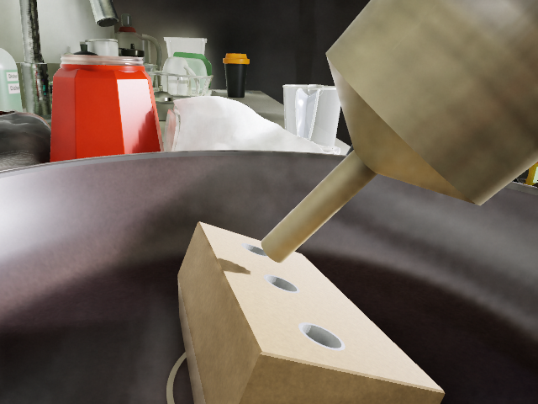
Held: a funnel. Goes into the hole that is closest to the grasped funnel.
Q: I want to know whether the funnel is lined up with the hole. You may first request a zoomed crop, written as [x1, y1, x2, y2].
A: [190, 130, 410, 350]
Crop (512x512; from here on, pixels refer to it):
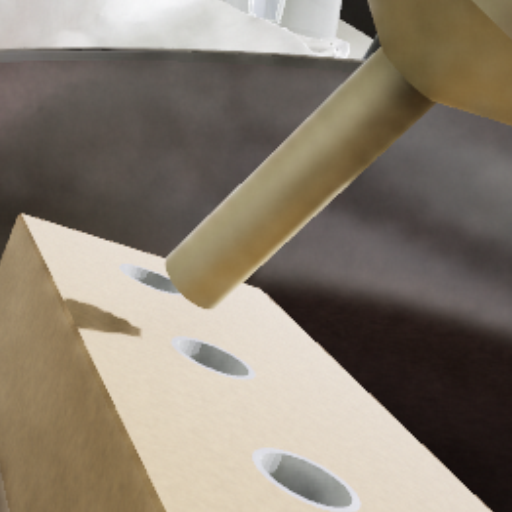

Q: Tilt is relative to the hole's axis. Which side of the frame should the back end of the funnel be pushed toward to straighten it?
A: Left

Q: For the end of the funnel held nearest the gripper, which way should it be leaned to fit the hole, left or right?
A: left

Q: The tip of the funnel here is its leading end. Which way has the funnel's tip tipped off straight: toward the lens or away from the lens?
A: Away from the lens, by 16.4°.

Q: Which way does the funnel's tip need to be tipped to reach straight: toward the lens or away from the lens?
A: Toward the lens, by 16.4°.

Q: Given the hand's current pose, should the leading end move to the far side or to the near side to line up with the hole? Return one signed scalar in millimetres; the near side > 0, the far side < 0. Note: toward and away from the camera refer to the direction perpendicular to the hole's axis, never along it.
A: 0.7

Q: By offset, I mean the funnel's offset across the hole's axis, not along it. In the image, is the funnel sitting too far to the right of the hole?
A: No

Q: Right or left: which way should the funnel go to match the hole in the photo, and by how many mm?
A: Right, 6.9 mm
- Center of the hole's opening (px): [213, 357]
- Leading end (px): [192, 281]
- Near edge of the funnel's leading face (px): [181, 294]
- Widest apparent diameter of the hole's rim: 77 px
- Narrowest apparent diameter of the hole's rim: 21 px
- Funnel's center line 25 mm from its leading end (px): [313, 165]
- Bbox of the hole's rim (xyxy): [177, 339, 248, 376]
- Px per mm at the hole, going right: 7.0
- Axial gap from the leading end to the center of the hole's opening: 8.9 mm
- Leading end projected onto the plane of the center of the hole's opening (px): [169, 337]
